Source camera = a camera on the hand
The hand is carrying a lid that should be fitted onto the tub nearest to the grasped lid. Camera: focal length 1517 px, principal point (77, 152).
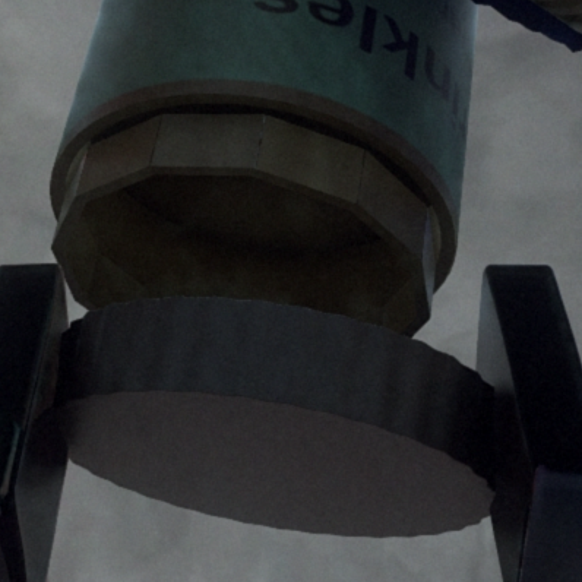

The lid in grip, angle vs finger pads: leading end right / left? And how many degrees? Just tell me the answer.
Right, 9 degrees

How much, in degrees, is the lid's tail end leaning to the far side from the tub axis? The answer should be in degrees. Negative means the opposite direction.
10

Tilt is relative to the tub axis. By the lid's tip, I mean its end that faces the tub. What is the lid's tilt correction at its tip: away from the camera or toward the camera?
The tip needs 10° away from the camera.

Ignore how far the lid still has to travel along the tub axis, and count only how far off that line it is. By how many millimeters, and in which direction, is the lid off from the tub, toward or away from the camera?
5 mm away from the camera

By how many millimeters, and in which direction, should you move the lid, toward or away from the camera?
5 mm toward the camera

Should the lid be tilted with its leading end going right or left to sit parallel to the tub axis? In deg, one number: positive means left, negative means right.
-1
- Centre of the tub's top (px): (237, 283)
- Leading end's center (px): (276, 385)
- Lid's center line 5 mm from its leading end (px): (269, 428)
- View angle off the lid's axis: 71 degrees
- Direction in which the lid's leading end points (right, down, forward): [0.20, -0.88, 0.44]
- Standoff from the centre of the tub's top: 9 mm
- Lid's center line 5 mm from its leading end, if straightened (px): (269, 425)
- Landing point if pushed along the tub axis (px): (287, 315)
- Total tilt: 10 degrees
